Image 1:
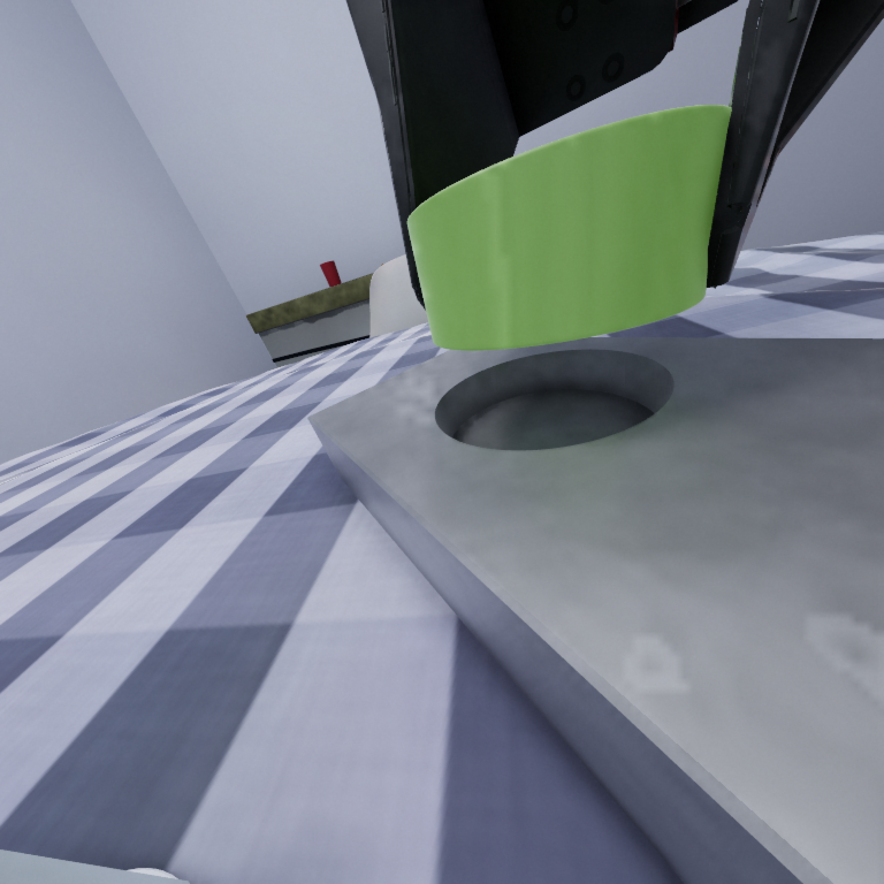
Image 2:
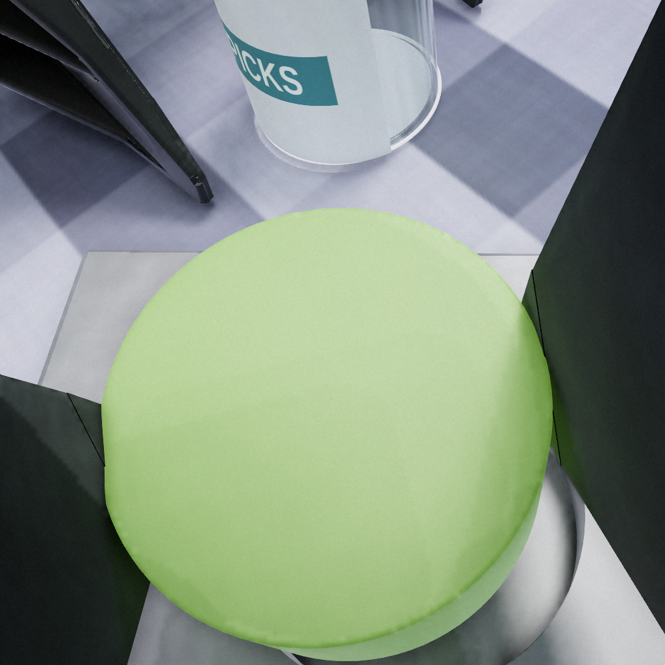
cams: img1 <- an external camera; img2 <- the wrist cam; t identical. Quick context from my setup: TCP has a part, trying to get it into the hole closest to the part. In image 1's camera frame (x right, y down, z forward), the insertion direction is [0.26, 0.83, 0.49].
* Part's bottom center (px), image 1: [548, 316]
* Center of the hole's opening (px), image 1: [538, 388]
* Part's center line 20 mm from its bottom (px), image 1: [543, 198]
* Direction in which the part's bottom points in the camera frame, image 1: [0.21, 0.86, 0.46]
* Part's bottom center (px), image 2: [347, 457]
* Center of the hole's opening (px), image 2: [396, 498]
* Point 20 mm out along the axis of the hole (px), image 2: [379, 449]
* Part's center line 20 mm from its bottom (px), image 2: [316, 404]
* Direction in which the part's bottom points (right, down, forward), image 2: [0.19, 0.43, 0.88]
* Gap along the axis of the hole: 16.9 mm
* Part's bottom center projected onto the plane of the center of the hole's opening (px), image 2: [365, 497]
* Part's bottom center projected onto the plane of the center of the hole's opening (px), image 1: [555, 390]
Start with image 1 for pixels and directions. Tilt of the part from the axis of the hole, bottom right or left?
Left
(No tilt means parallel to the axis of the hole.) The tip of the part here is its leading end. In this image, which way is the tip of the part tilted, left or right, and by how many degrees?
Left, 2.5 degrees
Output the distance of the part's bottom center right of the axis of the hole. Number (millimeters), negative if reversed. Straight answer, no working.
3.8
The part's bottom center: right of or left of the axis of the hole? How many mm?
Right, 3.8 mm
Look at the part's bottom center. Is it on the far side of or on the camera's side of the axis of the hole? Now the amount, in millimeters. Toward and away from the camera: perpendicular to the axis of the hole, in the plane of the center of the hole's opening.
Camera's side, 2.8 mm
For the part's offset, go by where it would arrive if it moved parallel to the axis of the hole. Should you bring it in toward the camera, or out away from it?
Out away from it
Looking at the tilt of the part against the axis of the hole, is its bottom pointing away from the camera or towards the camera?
Towards
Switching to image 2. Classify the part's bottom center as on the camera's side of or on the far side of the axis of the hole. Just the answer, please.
Far side
